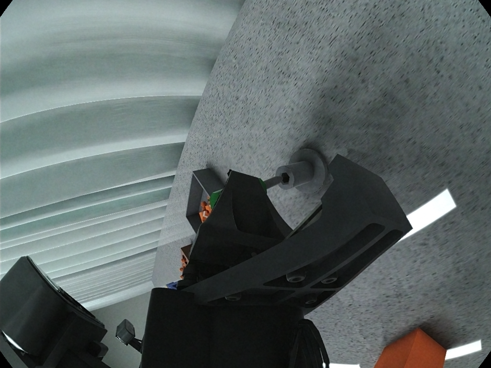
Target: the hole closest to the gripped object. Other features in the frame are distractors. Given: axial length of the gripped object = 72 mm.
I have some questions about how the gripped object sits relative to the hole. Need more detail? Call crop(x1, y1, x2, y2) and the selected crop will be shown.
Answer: crop(240, 130, 340, 230)
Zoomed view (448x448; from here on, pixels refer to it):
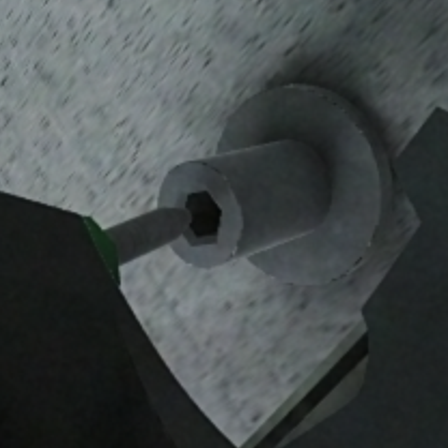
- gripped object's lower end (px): x=186, y=216
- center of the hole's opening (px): x=197, y=215
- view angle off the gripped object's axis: 36 degrees
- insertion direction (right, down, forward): [0.76, -0.21, 0.61]
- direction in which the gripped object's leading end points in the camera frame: [0.68, -0.26, 0.69]
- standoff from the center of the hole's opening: 5.5 mm
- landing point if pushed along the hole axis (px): x=203, y=210

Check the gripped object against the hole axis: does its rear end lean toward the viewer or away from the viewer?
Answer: toward

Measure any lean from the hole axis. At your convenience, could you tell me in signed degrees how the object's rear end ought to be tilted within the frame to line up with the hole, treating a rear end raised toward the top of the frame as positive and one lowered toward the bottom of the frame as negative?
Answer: +4°

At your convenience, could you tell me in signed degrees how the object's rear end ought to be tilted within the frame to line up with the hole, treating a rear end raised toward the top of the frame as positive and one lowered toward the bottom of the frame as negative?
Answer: +4°

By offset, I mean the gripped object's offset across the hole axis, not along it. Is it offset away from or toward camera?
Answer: Toward

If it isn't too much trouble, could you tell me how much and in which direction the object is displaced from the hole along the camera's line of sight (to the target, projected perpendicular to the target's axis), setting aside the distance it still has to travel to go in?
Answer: 1.9 mm toward the camera
